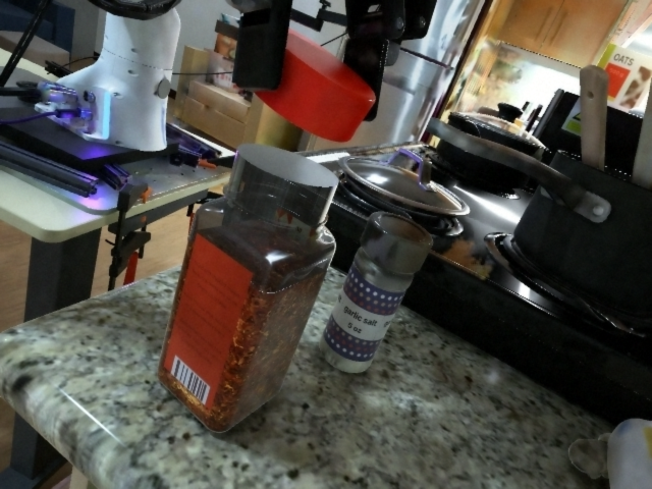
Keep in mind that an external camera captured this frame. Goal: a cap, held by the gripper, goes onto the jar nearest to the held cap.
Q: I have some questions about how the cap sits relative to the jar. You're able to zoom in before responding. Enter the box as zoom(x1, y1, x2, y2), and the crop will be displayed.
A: zoom(190, 40, 410, 260)
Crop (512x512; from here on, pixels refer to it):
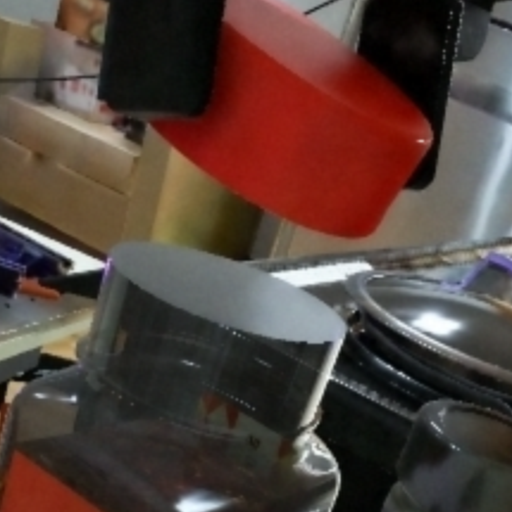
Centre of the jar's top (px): (231, 288)
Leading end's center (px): (253, 153)
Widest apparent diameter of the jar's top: 252 px
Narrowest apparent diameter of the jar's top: 66 px
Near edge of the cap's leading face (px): (232, 197)
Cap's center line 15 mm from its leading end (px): (293, 84)
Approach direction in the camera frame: [-0.33, 0.86, 0.40]
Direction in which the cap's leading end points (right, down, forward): [-0.52, 0.70, 0.49]

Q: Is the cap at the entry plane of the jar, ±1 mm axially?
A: No
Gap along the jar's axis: 26.7 mm
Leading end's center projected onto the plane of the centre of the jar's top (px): (213, 282)

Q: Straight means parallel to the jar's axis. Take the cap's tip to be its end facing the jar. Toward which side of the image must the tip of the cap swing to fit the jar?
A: Right

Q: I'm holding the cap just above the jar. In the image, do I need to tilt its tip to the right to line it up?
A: Yes

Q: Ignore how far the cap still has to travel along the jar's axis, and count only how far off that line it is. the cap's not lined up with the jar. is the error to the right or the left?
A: to the left

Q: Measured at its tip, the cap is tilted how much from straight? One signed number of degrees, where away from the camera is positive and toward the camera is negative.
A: +9°

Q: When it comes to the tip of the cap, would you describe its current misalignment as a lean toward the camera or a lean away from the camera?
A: Away
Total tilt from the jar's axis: 15°
